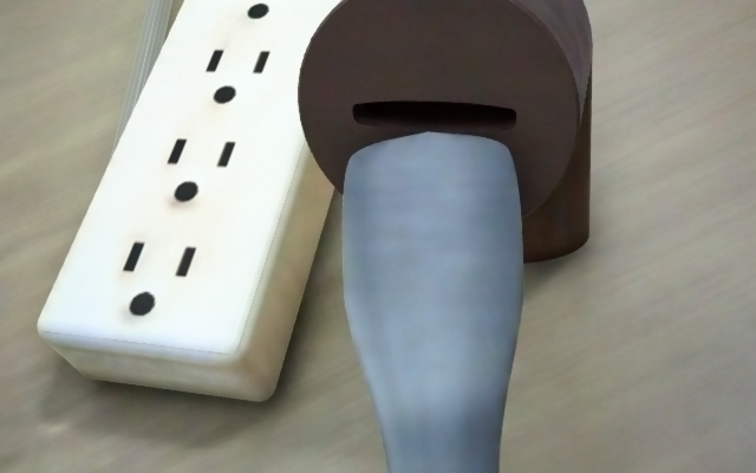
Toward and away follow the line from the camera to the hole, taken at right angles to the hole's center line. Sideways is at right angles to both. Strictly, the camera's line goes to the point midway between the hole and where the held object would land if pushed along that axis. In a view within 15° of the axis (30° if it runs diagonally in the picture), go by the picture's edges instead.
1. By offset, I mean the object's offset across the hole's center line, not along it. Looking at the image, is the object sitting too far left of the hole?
No

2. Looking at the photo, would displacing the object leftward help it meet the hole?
Yes

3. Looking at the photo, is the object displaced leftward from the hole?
No

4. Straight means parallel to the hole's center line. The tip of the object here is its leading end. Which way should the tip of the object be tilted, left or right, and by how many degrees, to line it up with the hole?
Right, 12 degrees

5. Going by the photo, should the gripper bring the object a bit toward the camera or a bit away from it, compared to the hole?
A bit away from the camera, 2.6 mm.

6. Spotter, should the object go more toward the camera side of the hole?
No

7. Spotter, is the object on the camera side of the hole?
Yes
